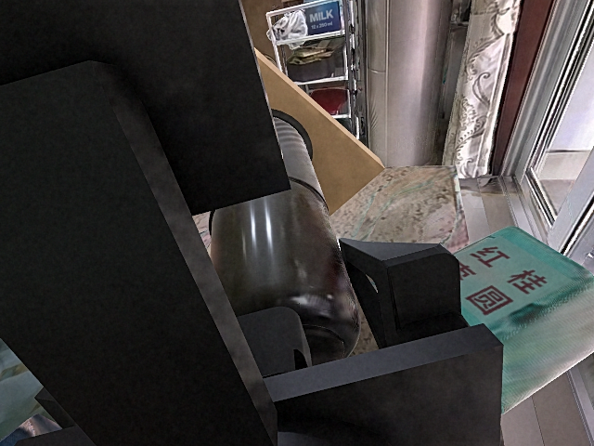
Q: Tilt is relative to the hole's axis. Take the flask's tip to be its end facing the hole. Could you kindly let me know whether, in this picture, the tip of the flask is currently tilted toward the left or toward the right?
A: The tip is tilted toward the left.
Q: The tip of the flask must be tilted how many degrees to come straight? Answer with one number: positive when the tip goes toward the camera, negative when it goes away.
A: +4°
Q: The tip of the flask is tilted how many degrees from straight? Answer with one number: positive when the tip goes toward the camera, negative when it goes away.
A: -4°
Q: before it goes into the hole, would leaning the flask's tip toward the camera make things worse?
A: no
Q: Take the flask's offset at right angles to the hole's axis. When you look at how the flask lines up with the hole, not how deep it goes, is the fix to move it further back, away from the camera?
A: Yes
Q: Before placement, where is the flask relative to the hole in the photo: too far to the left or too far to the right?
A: It's too far to the left.
